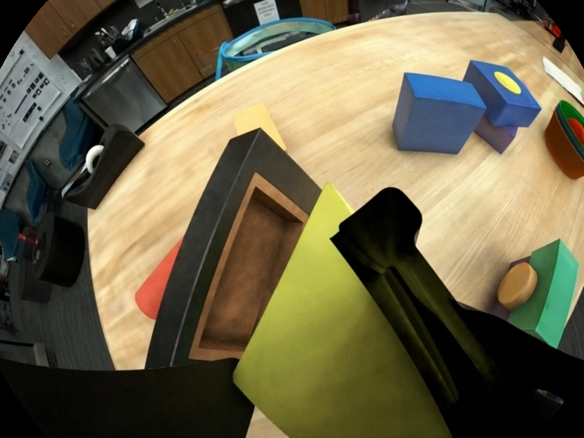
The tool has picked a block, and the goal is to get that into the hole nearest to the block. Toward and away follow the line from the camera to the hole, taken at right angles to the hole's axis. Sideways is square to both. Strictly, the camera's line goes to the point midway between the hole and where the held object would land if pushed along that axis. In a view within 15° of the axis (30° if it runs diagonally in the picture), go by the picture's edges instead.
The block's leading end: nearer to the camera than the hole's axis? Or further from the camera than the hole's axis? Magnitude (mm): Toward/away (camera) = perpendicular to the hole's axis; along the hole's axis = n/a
nearer, 3.6 mm
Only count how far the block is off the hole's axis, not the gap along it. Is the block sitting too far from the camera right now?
No
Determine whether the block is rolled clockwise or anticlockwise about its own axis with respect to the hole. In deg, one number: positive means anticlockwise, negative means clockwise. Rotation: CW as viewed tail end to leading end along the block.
-11
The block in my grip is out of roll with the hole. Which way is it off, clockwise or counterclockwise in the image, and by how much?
Clockwise, by 11°.
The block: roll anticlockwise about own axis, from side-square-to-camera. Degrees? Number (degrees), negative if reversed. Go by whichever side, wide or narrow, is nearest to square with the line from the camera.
-13
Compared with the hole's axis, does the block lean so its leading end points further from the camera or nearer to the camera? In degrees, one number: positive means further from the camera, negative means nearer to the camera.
10
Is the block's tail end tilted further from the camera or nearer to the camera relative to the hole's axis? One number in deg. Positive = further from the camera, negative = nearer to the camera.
-10
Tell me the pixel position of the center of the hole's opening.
(258, 278)
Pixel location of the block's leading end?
(320, 296)
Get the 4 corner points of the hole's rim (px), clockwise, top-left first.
(255, 185), (305, 223), (264, 352), (197, 349)
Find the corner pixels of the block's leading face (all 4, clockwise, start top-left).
(325, 180), (372, 239), (311, 392), (228, 379)
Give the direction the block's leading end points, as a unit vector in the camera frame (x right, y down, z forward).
[-0.65, 0.06, 0.76]
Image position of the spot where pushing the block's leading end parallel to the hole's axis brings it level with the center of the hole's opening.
(253, 276)
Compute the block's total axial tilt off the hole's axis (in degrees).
10°
